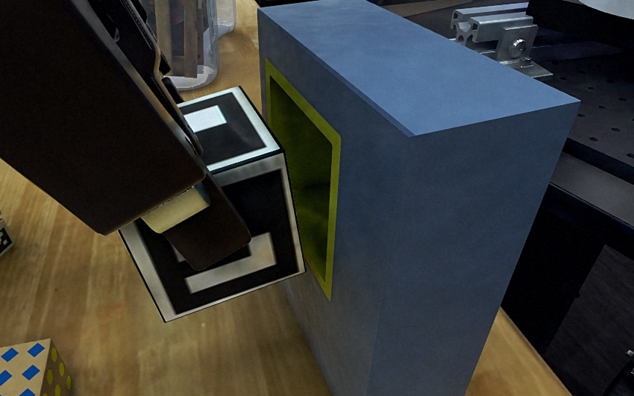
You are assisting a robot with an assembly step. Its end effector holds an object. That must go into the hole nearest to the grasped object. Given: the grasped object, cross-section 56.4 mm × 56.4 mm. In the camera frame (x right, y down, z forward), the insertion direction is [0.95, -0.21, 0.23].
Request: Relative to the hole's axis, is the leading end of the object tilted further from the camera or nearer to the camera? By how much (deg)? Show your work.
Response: If it were straight, the object would be seen about 76° from end-on
It's seen about 81° from end-on
Its back end leans 81 - 76 = 5° further from the camera, so its leading end points nearer to the camera
Answer: nearer, 5°
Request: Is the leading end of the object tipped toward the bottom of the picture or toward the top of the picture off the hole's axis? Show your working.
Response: Leading end at [273, 175]
50 mm back along its center line: [149, 216]
If it were straight, that would be at [144, 203]
The difference has a component of 13.7 px toward the bottom of the picture
At about 2.68 px/mm, that's 13.7 / 2.68 = 5.1 mm
Its back end leans asin(5.1 / 50) = 6° that way, so its leading end points toward the top of the picture
Answer: up
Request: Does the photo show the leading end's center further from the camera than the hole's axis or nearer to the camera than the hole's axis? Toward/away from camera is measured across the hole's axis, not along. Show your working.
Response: Leading end at [273, 175], hole at [296, 175]
Gap along the axis ≈ 6.9 mm
Pushed straight in, it lands at [289, 172]
Its miss has a component of 5.9 px further from the camera
Scale that way ≈ 0.75 px/mm
Offset = 5.9 / 0.75 = 7.9 mm
Answer: further
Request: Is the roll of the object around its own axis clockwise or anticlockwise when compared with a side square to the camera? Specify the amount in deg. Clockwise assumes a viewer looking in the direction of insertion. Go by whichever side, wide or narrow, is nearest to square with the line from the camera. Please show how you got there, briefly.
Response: Across its leading end, its midline runs from [260, 112] to [284, 228]
Square to the camera, that would run from [250, 107] to [295, 243]
So it's rolled about 35° clockwise
Answer: clockwise, 35°
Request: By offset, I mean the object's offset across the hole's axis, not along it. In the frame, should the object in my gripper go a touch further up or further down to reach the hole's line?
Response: down
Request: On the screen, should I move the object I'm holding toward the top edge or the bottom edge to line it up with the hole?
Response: bottom
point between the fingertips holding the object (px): [211, 205]
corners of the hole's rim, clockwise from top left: [269, 74], [332, 144], [325, 283], [273, 194]
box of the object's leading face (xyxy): [240, 84, 307, 272]
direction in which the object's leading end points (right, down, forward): [0.94, -0.31, 0.14]
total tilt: 8°
